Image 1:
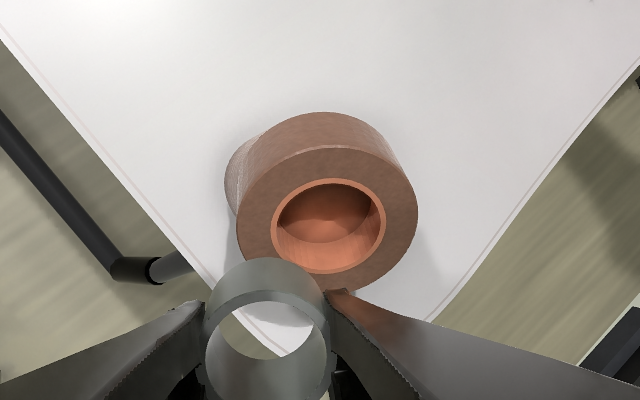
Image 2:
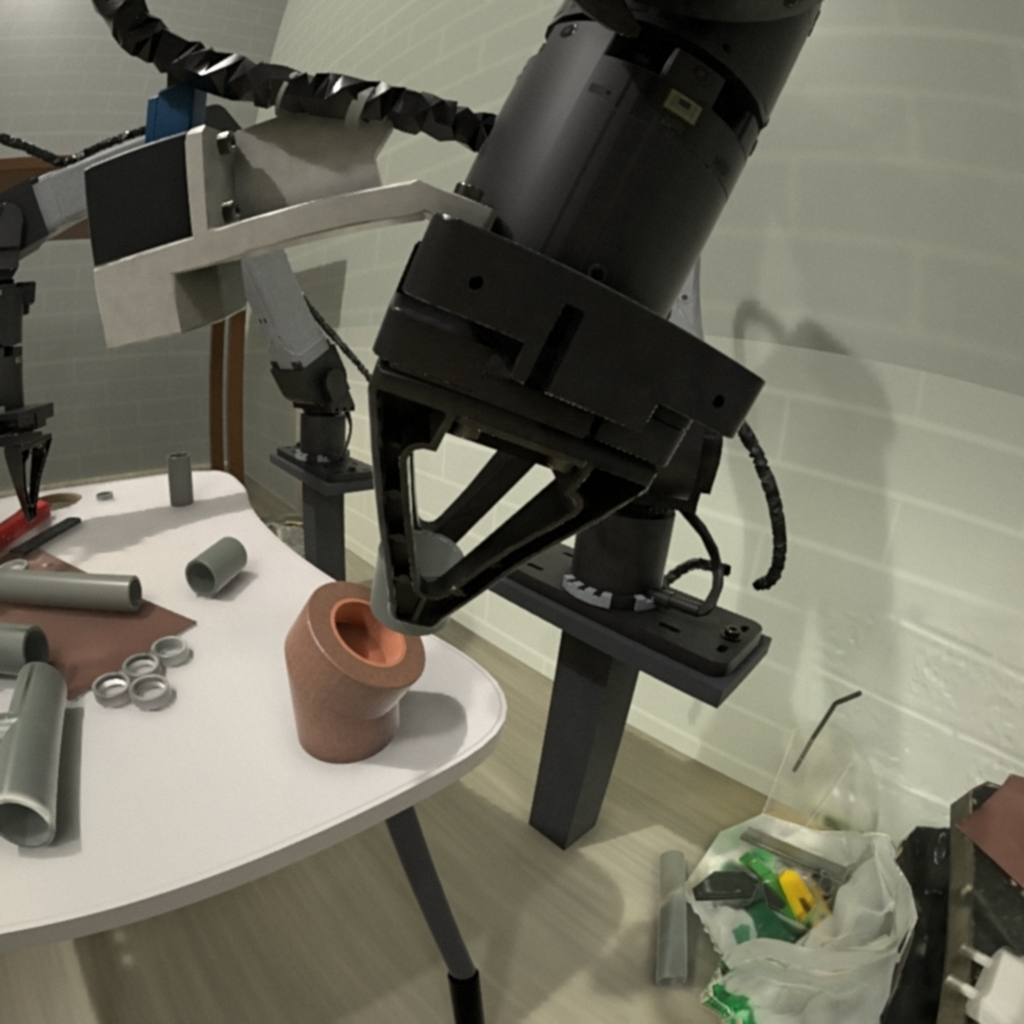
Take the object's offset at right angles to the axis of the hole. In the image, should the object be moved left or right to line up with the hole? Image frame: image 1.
Right
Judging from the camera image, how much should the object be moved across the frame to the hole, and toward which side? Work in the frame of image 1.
18.1 mm toward the right
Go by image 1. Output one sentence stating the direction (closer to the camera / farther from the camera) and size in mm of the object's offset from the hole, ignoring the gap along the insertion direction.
The object is 2.9 mm closer to the camera.
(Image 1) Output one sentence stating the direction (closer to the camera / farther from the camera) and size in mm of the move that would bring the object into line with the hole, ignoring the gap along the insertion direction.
Move it 2.9 mm farther from the camera.
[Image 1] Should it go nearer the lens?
No
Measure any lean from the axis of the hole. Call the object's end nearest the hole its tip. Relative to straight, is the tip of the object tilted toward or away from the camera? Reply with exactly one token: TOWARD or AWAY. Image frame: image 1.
AWAY
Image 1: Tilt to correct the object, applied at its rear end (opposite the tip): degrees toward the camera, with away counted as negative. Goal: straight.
-23°
